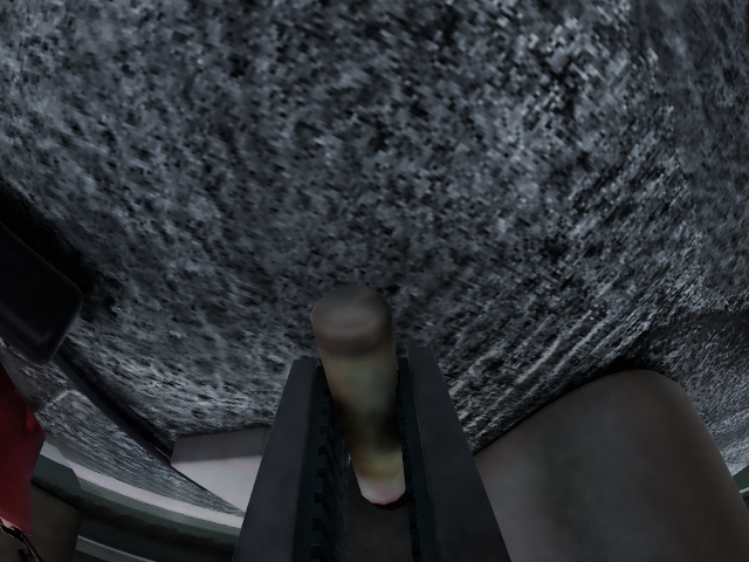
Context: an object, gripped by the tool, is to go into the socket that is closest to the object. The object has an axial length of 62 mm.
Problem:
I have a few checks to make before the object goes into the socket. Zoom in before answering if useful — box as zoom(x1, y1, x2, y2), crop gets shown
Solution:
zoom(330, 390, 490, 550)
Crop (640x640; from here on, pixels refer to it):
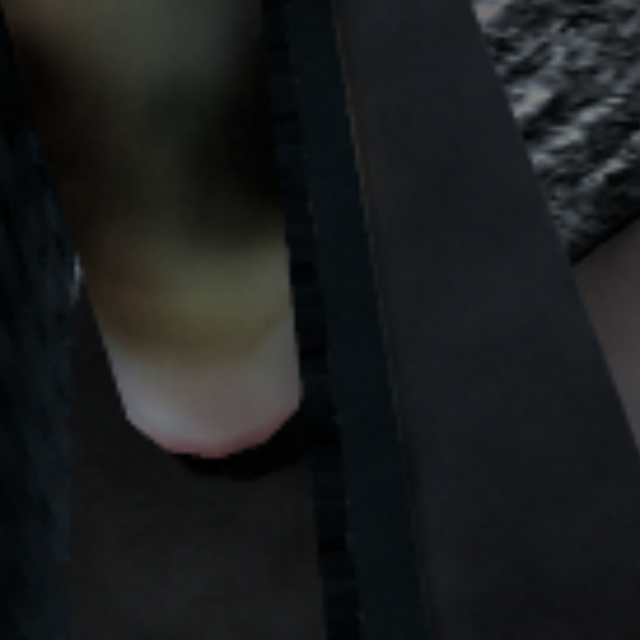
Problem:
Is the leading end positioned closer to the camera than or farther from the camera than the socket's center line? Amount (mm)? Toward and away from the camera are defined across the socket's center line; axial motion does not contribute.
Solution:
closer, 0.6 mm
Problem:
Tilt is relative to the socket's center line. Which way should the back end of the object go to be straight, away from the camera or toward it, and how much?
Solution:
Toward the camera, 5 degrees.
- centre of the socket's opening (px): (239, 388)
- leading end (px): (212, 380)
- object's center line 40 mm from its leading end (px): (141, 20)
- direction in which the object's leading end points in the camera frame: [0.10, 0.82, 0.56]
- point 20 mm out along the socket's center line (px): (218, 273)
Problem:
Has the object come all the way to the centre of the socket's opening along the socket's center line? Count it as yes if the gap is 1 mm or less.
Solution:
no
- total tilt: 5 deg
